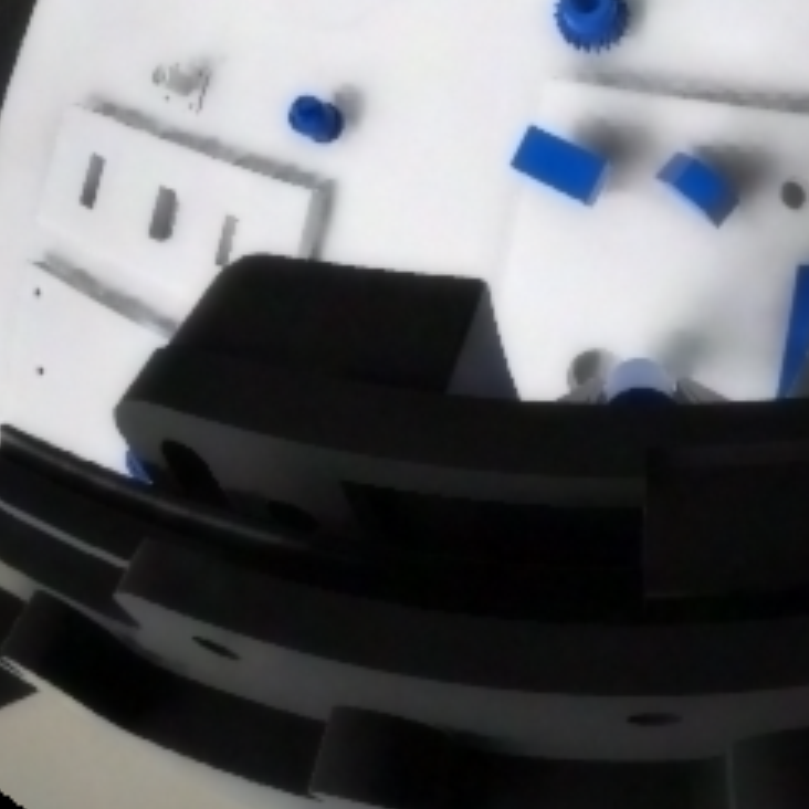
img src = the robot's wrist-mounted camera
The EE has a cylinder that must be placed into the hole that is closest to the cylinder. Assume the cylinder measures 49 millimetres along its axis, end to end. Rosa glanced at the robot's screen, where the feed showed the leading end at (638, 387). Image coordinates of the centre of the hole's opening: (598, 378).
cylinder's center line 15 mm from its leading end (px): (639, 397)
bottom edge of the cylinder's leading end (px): (638, 416)
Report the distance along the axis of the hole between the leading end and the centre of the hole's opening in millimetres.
Can't tell exactly from nearly end-on: about 8 to 29 mm. A side view would settle it.
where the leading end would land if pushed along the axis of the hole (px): (641, 379)
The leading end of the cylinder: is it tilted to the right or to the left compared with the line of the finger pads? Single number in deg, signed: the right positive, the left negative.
0
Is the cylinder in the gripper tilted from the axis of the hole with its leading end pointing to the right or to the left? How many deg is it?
left, 3°
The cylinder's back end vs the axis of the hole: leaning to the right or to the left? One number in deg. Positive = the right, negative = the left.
3
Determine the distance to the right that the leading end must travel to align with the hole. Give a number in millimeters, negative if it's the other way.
-11.2
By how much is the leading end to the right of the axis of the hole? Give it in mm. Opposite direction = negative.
11.2
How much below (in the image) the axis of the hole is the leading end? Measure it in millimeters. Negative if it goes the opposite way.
0.2
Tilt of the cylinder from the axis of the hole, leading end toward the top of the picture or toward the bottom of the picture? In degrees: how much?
down, 1°
